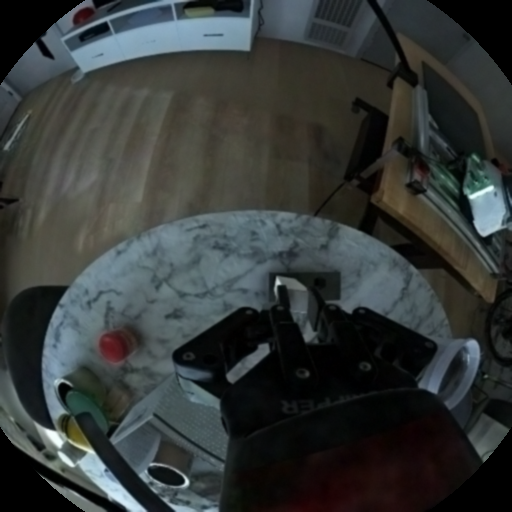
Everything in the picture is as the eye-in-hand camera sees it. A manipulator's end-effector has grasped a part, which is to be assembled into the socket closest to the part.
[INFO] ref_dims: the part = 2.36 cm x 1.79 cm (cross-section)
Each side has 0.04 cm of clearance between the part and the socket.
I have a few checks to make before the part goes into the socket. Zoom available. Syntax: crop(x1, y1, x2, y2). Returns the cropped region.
crop(240, 230, 340, 330)
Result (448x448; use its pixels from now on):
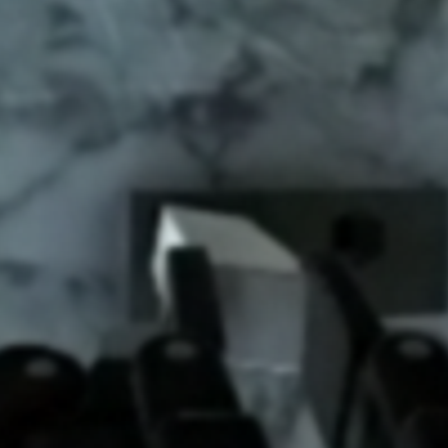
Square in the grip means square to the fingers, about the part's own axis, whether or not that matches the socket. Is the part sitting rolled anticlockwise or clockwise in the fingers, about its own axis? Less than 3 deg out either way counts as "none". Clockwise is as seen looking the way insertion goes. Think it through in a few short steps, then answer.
Across its leading end, its midline runs from (157, 236) to (241, 250)
Square in the fingers, that would run from (156, 242) to (242, 244)
So it's rolled about 7° clockwise
So: clockwise
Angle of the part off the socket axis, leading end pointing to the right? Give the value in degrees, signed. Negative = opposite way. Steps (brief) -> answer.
Leading end at (199, 243)
50 mm back along its center line: (221, 274)
If it were straight, that would be at (245, 256)
The difference has a component of 22.6 px to the left
At about 4.4 px/mm, that's 22.6 / 4.4 = 5.1 mm
Its tail end leans asin(5.1 / 50) = 6° that way, so its leading end points to the right
So: 6
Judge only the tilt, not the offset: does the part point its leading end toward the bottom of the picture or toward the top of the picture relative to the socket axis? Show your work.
Leading end at (199, 243)
50 mm back along its center line: (221, 274)
If it were straight, that would be at (245, 256)
The difference has a component of 17.9 px toward the bottom of the picture
At about 4.51 px/mm, that's 17.9 / 4.51 = 4.0 mm
Its tail end leans asin(4.0 / 50) = 5° that way, so its leading end points toward the top of the picture
So: up
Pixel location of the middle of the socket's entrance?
(195, 241)
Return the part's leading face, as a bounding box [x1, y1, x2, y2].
[151, 204, 247, 282]
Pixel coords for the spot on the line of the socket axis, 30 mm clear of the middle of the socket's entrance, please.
(219, 247)
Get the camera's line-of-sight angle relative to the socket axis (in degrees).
12
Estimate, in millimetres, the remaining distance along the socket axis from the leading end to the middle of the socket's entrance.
Can't tell exactly from nearly end-on: roughly 1 to 29 mm. A look from the side would settle it.
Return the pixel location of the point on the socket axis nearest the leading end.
(200, 242)
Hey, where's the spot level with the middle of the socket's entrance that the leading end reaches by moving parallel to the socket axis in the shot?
(195, 242)
